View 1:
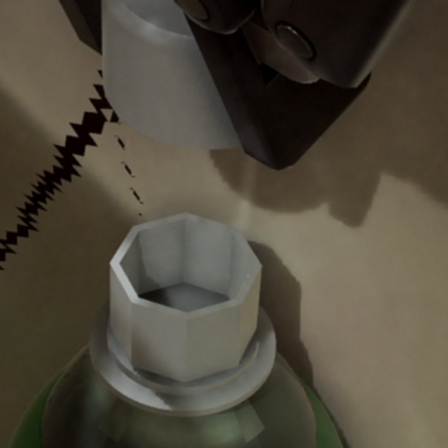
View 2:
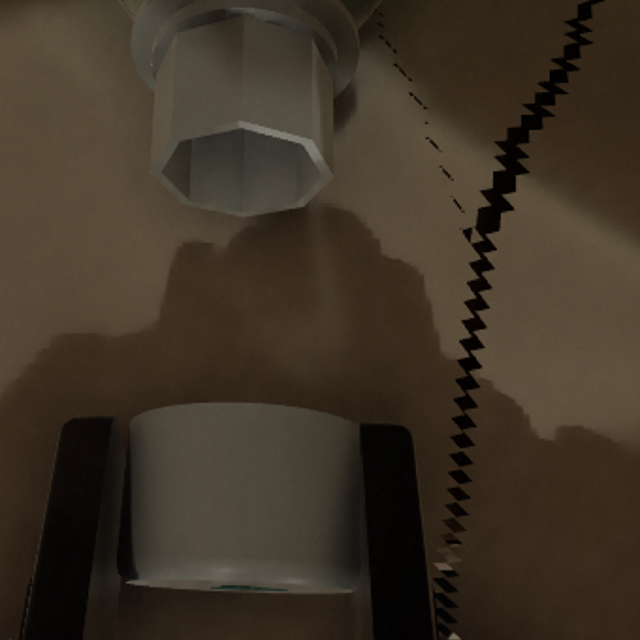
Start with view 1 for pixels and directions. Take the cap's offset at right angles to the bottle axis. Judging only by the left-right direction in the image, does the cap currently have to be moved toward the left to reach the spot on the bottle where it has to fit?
Yes

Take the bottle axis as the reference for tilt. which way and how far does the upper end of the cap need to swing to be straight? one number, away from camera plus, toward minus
+2°

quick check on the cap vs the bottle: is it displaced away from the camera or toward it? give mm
away from the camera, 4 mm

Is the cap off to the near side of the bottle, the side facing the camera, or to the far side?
far
